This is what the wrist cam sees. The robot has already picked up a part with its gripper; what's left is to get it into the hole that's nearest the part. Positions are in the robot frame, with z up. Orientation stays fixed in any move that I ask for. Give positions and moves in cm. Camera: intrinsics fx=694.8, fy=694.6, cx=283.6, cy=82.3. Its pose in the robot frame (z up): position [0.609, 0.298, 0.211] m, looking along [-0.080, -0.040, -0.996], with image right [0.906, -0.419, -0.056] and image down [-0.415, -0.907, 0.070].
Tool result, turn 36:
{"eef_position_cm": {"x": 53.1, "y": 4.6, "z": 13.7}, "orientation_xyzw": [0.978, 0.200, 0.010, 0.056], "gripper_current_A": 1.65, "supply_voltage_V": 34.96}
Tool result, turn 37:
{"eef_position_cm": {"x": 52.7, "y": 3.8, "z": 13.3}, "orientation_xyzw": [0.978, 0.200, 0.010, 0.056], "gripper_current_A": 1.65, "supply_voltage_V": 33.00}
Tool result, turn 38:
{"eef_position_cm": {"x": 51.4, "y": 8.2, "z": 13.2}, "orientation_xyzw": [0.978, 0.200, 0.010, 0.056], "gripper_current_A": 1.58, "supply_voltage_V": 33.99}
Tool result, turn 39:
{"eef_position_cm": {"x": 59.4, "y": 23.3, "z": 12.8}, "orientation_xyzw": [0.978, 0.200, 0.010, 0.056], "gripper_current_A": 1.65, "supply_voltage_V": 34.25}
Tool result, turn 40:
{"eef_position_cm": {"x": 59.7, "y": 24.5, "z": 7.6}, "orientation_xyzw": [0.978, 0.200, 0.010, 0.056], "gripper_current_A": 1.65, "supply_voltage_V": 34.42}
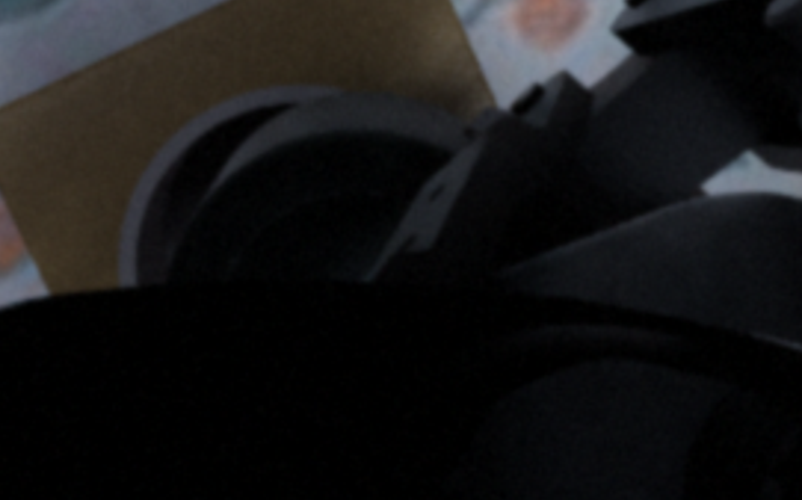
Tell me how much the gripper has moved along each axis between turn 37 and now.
{"x": 7.0, "y": 20.7, "z": -5.7}
